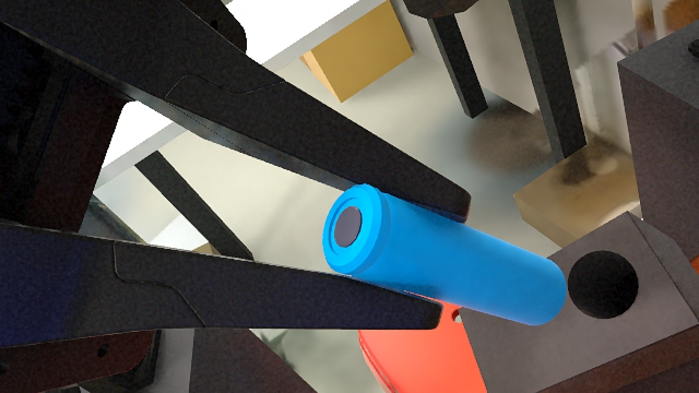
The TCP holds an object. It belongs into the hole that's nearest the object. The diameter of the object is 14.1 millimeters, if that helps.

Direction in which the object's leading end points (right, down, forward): [0.78, 0.30, 0.54]
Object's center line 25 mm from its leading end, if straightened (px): [463, 269]
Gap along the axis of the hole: 22.5 mm
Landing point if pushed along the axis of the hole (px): [585, 306]
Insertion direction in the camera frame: [0.74, 0.27, 0.61]
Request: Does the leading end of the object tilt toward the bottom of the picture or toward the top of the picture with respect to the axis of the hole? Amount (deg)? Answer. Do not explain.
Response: 1° down
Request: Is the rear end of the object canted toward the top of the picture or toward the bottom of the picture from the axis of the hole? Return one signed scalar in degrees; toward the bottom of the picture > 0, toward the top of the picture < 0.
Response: -1
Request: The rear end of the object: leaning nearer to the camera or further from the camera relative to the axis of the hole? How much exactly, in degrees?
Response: 5° further
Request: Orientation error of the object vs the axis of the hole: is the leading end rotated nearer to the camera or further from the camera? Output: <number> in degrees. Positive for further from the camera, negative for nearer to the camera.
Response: -5
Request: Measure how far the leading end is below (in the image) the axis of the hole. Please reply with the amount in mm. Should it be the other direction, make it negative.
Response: 6.1
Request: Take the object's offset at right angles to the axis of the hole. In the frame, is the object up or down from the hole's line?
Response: It's down from the line in the frame.
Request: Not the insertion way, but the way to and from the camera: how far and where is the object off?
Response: 1.8 mm too far from the camera
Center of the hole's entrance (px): [601, 284]
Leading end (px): [536, 291]
